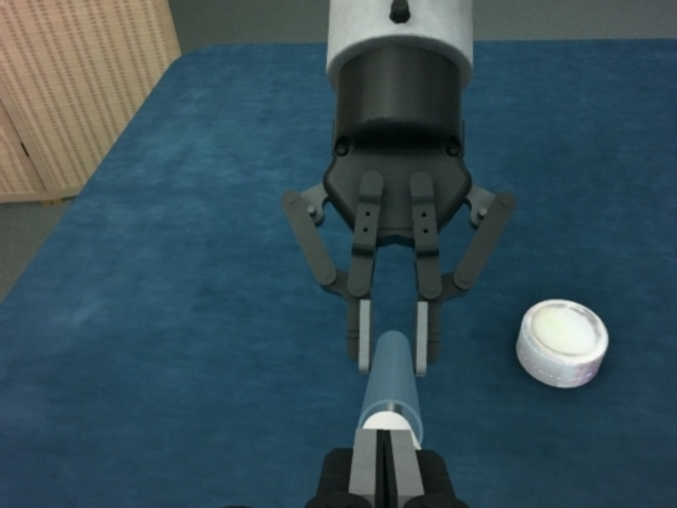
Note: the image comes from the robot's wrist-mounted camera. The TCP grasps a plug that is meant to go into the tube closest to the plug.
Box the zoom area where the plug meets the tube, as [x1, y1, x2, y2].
[310, 350, 440, 480]
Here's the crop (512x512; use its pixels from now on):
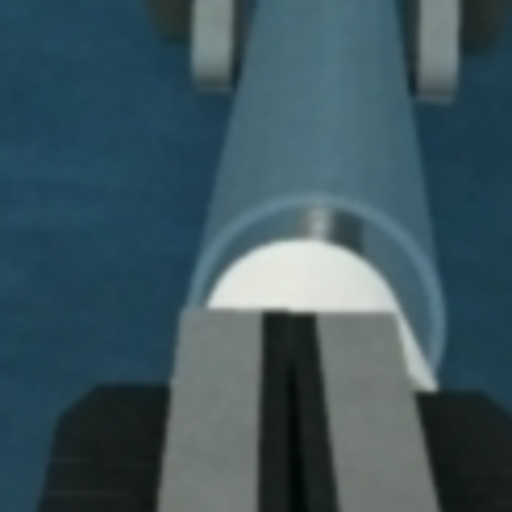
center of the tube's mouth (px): [315, 323]
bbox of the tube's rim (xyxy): [202, 209, 428, 439]
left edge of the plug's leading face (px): [201, 330]
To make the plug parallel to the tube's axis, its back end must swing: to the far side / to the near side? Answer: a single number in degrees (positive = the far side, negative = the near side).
-5
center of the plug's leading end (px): [303, 335]
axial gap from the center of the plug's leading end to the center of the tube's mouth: 14.4 mm
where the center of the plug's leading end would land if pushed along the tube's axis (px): [304, 285]
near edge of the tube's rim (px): [318, 208]
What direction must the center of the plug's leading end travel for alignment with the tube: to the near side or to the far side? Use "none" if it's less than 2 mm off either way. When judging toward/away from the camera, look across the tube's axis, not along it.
far side
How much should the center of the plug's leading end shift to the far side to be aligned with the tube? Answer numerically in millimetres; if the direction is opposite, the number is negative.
3.1
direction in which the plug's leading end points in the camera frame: [0.08, -0.07, 0.99]
